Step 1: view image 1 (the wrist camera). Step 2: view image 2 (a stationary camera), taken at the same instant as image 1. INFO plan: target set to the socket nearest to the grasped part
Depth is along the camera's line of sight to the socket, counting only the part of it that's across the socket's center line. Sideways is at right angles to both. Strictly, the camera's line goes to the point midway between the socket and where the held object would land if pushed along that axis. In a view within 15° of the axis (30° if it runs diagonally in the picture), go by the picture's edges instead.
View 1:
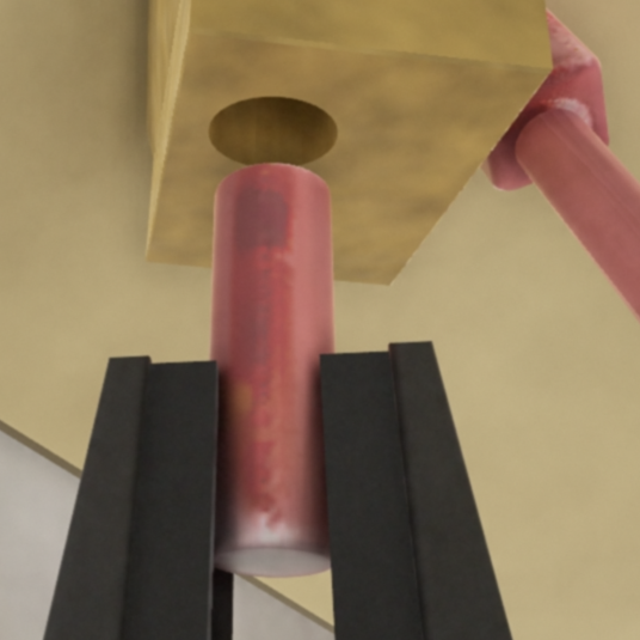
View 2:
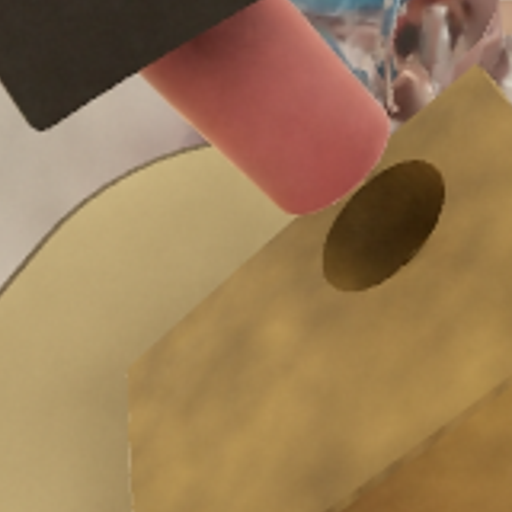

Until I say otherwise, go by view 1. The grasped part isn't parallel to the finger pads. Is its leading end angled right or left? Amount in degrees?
Right, 1 degree
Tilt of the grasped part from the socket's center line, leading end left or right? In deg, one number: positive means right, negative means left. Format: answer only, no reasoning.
-1
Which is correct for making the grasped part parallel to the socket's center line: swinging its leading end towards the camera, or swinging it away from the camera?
Towards
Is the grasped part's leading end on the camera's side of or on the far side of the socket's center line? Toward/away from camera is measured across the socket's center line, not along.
Camera's side
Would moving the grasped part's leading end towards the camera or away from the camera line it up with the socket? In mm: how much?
Away, 1.7 mm
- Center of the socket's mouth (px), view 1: [272, 134]
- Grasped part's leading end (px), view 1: [272, 189]
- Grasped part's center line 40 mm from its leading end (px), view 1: [273, 496]
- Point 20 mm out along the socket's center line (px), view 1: [269, 270]
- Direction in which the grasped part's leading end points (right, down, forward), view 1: [0.04, -0.86, 0.51]
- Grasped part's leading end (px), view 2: [338, 165]
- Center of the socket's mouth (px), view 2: [380, 224]
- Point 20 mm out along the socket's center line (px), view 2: [258, 115]
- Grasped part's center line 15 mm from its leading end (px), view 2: [249, 69]
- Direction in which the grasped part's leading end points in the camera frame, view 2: [0.52, 0.59, 0.62]
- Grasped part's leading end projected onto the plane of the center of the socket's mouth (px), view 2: [391, 214]
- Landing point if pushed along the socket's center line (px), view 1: [273, 127]
